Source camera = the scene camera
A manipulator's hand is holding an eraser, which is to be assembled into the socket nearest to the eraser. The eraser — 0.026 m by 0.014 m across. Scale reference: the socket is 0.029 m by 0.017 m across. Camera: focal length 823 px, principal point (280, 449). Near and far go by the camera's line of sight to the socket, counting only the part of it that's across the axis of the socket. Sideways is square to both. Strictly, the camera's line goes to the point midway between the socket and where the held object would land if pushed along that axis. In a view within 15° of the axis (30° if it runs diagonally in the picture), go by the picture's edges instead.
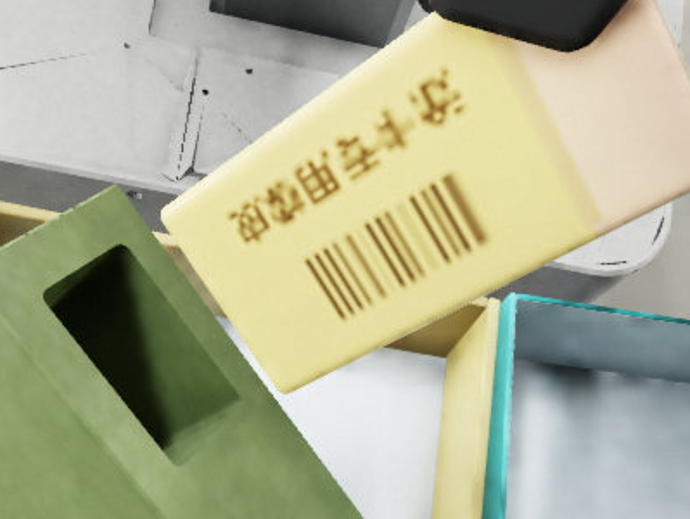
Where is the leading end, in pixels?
(239, 291)
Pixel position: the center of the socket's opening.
(150, 353)
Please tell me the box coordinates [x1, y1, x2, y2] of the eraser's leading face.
[152, 185, 311, 401]
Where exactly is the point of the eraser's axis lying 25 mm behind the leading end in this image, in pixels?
(413, 184)
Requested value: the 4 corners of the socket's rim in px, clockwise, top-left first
(38, 293), (123, 240), (246, 404), (178, 471)
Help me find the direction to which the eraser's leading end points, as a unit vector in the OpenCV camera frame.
[-0.78, 0.36, 0.52]
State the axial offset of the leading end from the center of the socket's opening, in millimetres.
18 mm
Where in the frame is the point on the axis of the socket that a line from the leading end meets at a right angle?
(227, 300)
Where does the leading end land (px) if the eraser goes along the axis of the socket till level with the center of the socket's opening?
(162, 344)
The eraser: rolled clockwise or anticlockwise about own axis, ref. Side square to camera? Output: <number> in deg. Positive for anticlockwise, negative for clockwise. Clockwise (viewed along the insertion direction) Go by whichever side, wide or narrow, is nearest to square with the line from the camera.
7
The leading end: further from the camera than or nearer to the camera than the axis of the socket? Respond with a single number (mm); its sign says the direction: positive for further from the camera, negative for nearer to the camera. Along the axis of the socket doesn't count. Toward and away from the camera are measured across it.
3
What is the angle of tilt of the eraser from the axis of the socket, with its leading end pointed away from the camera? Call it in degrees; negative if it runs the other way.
-15
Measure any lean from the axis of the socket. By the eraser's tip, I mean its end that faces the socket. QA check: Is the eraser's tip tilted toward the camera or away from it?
The tip is tilted 15° toward the camera.
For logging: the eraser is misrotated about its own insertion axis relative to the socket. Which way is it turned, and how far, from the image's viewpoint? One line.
counterclockwise 2 degrees
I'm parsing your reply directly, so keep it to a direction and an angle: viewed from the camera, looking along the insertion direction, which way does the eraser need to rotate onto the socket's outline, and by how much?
clockwise 2°
